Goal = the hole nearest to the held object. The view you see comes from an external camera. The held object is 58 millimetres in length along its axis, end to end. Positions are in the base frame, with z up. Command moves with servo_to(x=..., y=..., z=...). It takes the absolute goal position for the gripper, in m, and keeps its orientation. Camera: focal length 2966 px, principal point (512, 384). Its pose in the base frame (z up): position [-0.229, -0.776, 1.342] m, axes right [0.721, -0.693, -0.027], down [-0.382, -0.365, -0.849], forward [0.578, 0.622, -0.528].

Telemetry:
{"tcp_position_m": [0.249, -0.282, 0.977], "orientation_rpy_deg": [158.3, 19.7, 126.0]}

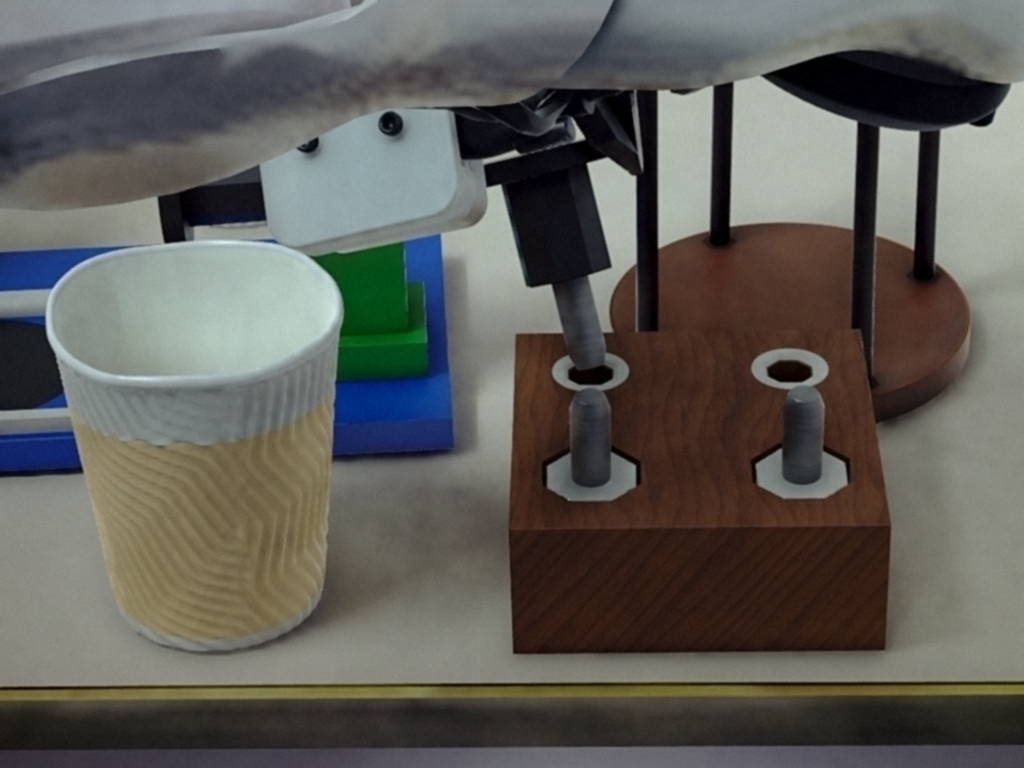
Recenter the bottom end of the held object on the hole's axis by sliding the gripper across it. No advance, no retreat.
servo_to(x=0.250, y=-0.281, z=0.977)
